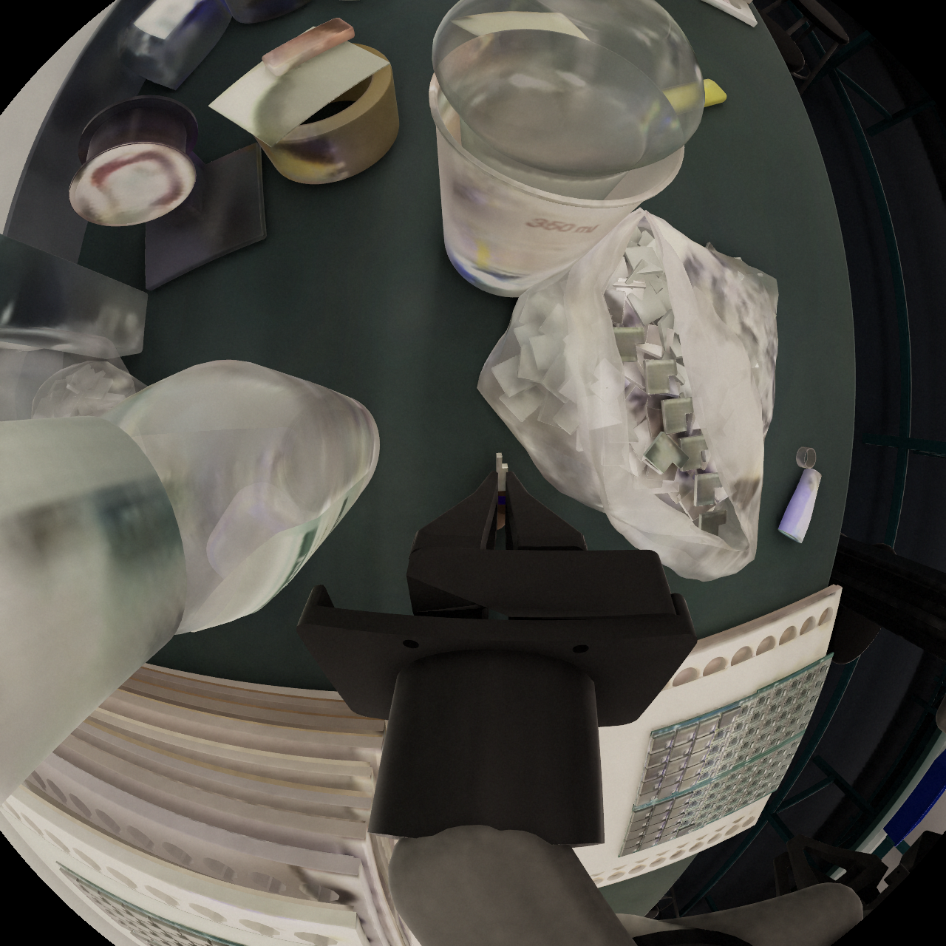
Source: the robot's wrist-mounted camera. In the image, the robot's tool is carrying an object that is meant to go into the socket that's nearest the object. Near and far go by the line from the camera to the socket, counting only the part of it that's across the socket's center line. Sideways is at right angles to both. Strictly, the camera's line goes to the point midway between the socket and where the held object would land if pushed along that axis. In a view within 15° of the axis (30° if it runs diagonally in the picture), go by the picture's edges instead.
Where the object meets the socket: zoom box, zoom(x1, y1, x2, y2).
zoom(460, 420, 560, 520)
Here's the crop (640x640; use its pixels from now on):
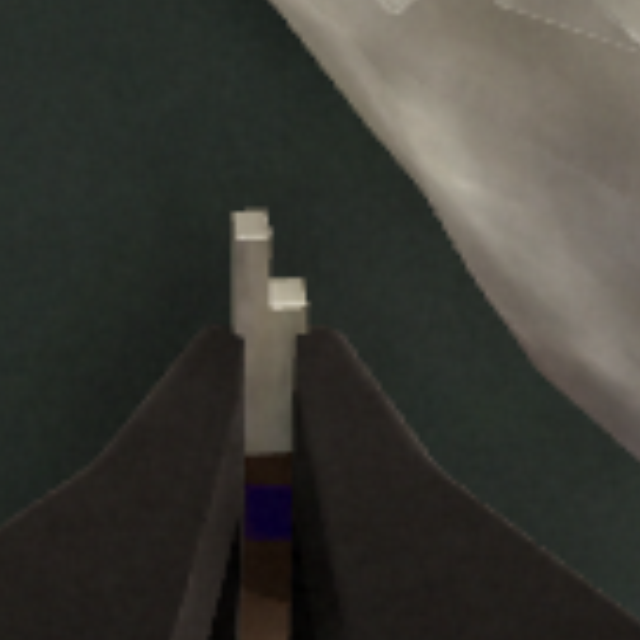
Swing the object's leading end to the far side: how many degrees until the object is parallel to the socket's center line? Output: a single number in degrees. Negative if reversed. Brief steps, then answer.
Leading end at (268, 444)
20 mm back along its center line: (270, 229)
If it were straight, that would be at (320, 350)
The difference has a component of 94.6 px to the far side
At about 13.8 px/mm, that's 94.6 / 13.8 = 6.9 mm
Its tail end leans asin(6.9 / 20) = 20° that way, so its leading end points to the near side
Answer: 20
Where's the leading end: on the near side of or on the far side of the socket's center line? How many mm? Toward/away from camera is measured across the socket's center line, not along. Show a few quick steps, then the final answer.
Leading end at (268, 444), socket at (290, 513)
Gap along the axis ≈ 7.2 mm
Pushed straight in, it lands at (252, 473)
Its miss has a component of 14.7 px to the far side
Scale that way ≈ 12.57 px/mm
Offset = 14.7 / 12.57 = 1.2 mm
Answer: 1.2 mm to the far side
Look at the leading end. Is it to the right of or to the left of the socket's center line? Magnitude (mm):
4.0 mm left
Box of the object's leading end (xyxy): [232, 429, 304, 458]
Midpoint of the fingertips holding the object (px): (269, 397)
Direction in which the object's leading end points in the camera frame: [0.04, 0.75, 0.66]
